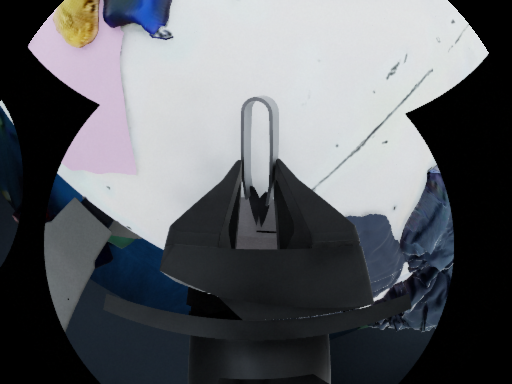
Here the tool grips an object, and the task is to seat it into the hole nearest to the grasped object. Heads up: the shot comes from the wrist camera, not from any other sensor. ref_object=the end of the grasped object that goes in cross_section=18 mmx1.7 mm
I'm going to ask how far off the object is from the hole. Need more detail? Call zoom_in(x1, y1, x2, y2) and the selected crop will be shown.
zoom_in(210, 150, 310, 250)
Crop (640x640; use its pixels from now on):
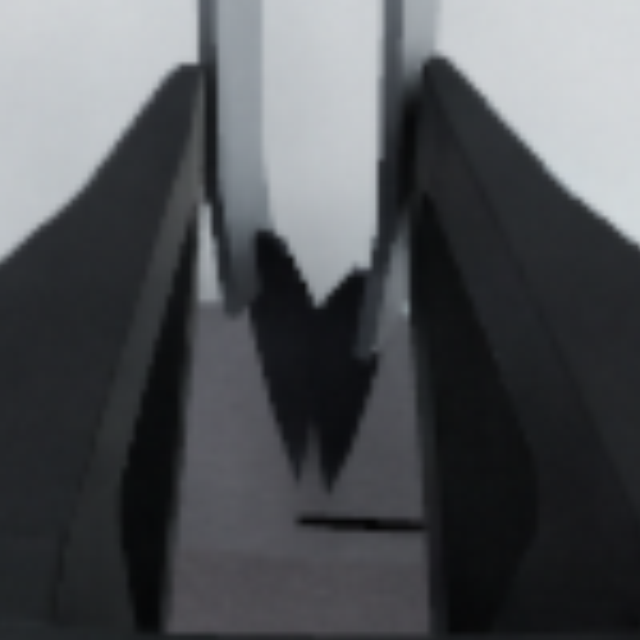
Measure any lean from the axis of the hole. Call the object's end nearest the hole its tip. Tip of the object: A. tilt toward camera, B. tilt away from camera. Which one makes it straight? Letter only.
A
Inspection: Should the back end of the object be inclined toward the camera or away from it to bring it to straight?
The back end should be inclined 3° away from the camera.
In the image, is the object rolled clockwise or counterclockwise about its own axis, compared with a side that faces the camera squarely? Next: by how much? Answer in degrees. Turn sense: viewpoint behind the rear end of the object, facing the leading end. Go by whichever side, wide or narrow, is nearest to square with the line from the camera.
31 degrees clockwise
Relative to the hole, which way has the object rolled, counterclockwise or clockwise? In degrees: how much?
27 degrees clockwise
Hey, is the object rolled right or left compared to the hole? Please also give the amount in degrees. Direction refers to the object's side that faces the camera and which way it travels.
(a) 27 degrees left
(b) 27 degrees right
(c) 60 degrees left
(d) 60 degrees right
a
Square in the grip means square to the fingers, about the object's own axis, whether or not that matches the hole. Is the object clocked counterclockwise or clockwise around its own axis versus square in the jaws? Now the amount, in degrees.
33 degrees clockwise
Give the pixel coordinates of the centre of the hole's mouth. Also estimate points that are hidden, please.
[364, 524]
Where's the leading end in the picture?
[312, 493]
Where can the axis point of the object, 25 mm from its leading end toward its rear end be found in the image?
[315, 353]
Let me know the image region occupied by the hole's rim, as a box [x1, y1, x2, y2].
[296, 515, 431, 533]
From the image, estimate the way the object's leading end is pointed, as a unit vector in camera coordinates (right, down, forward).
[0.00, 0.80, 0.59]
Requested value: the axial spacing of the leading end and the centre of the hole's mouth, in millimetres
6
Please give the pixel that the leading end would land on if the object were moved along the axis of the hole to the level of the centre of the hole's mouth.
[311, 524]
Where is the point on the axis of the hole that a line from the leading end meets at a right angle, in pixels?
[366, 493]
